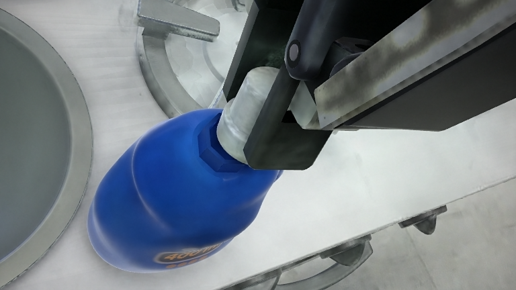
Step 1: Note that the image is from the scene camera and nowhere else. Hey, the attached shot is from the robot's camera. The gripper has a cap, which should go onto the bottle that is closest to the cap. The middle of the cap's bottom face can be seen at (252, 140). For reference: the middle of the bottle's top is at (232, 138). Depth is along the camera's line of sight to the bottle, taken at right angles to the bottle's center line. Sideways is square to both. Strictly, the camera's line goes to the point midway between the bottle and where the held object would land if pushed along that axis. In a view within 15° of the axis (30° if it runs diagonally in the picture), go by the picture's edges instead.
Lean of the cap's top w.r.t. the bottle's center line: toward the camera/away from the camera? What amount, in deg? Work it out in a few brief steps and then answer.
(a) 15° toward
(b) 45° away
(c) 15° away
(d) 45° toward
Leading end at (252, 140)
10 mm back along its center line: (262, 117)
If it were straight, that would be at (265, 127)
The difference has a component of 6.8 px away from the camera
At about 2.61 px/mm, that's 6.8 / 2.61 = 2.6 mm
Its top leans asin(2.6 / 10) = 15° that way, so its leading end points toward the camera
Final answer: c
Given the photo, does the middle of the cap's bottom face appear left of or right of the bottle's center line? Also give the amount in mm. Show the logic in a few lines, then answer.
Leading end at (252, 140), bottle at (232, 138)
Gap along the axis ≈ 6.3 mm
Pushed straight on, it lands at (245, 147)
Its miss has a component of 16.0 px right
Scale that way ≈ 2.97 px/mm
Offset = 16.0 / 2.97 = 5.4 mm
Final answer: 5.4 mm right
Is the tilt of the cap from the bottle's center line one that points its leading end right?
yes
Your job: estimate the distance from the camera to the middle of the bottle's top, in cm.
18.7 cm
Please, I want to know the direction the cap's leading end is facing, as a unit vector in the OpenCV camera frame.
[-0.31, 0.70, 0.65]
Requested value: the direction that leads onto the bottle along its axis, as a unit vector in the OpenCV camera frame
[-0.39, 0.38, 0.84]
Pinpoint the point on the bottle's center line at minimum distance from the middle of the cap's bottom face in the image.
(238, 130)
